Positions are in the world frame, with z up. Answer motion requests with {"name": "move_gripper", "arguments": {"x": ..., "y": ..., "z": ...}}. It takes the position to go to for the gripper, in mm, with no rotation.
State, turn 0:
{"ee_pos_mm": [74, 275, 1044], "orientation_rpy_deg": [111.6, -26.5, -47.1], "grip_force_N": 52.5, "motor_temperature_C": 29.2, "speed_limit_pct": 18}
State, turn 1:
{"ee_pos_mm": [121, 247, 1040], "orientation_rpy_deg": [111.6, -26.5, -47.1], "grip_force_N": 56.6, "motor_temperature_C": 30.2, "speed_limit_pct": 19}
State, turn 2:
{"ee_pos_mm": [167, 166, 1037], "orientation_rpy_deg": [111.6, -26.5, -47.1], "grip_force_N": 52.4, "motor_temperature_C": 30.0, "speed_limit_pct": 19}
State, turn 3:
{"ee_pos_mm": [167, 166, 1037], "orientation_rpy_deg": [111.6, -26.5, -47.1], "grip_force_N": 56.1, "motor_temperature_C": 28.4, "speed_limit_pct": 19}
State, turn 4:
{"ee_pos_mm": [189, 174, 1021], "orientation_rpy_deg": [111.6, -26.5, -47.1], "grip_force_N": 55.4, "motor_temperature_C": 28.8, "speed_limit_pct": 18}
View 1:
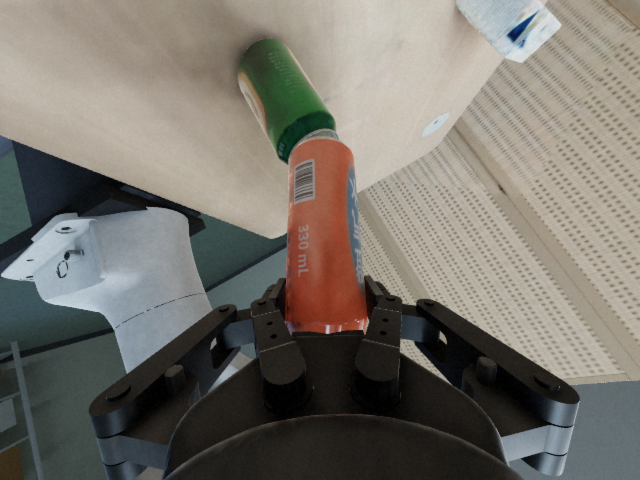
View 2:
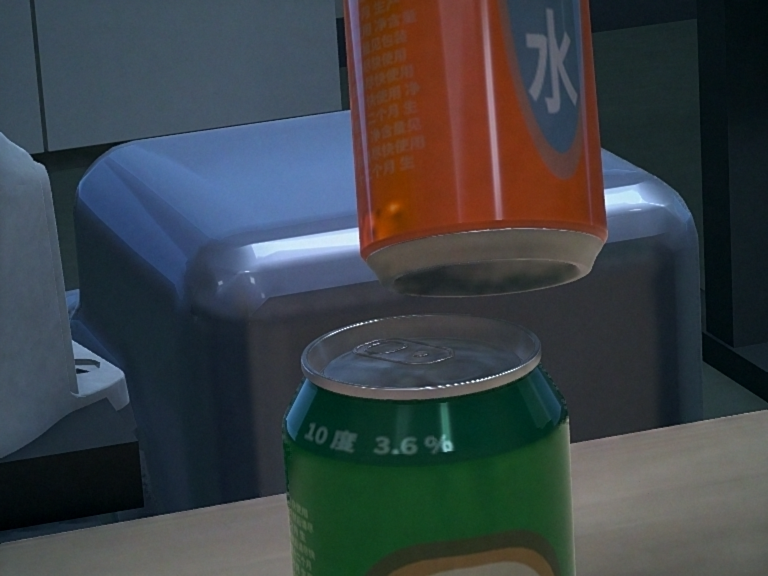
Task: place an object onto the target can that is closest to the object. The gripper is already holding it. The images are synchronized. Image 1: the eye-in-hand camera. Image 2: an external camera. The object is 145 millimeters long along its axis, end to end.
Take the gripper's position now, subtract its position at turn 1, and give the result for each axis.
[68, -73, -19]

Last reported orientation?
[111.6, -26.5, -47.1]

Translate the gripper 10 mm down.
{"name": "move_gripper", "arguments": {"x": 189, "y": 174, "z": 1011}}
